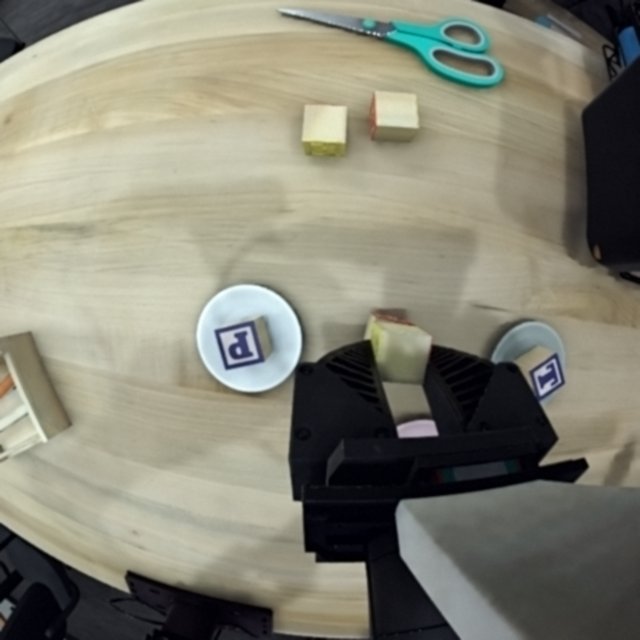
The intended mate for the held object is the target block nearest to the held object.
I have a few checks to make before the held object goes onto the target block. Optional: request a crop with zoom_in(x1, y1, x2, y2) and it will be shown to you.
zoom_in(340, 280, 440, 380)
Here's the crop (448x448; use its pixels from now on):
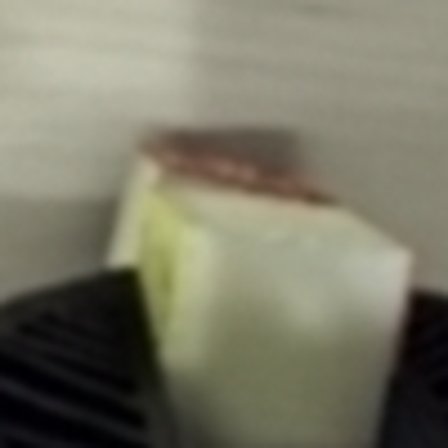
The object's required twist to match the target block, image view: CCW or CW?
CW
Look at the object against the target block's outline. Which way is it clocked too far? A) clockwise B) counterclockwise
B
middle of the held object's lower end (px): [233, 296]
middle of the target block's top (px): [228, 283]
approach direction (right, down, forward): [0.04, -0.13, 0.99]
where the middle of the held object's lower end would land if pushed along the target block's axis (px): [223, 284]
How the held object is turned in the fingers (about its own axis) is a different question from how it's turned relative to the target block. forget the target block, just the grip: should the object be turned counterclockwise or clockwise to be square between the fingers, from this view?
counterclockwise
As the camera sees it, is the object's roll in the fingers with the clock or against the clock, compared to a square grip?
with the clock
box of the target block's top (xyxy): [108, 160, 347, 400]
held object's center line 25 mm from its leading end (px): [276, 344]
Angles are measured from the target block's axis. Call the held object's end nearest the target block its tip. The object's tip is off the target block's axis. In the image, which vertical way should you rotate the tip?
Down
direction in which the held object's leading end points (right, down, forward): [-0.01, -0.17, 0.99]
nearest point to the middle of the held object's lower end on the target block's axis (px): [238, 295]
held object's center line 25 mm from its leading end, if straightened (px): [267, 337]
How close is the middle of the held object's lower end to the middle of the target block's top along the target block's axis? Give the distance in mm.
Unclear from nearly end-on: about 0 to 17 mm. A side view would settle it.
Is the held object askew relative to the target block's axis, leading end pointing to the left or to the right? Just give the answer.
left
